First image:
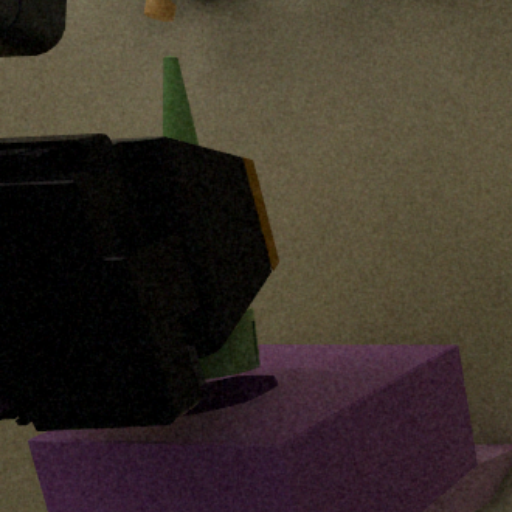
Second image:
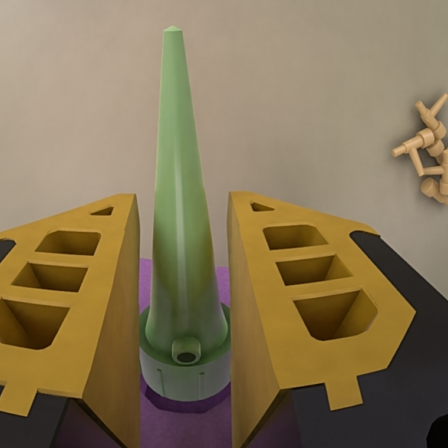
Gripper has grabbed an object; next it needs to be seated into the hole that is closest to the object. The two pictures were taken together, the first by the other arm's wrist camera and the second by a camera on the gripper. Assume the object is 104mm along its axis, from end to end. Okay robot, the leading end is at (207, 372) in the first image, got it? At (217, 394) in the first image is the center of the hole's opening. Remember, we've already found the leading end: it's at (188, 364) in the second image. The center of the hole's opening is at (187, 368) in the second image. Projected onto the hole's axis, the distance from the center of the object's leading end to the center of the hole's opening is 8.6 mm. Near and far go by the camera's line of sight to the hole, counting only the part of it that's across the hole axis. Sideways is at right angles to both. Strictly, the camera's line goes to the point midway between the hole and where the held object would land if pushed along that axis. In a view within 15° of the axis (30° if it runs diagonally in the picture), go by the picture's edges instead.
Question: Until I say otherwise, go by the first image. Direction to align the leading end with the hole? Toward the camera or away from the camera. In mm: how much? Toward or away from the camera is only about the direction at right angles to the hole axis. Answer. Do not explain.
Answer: away, 2 mm

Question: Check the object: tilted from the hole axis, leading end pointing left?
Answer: yes

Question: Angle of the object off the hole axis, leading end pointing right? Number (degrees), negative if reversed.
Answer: -5

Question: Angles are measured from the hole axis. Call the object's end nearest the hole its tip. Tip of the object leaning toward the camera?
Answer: Yes

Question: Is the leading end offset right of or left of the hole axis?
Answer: left

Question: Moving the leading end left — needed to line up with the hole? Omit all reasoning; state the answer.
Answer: no
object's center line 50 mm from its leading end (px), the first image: (190, 222)
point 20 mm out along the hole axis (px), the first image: (204, 337)
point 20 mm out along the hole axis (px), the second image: (185, 341)
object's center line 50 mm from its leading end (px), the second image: (183, 250)
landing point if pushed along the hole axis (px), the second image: (188, 374)
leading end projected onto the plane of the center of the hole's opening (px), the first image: (213, 397)
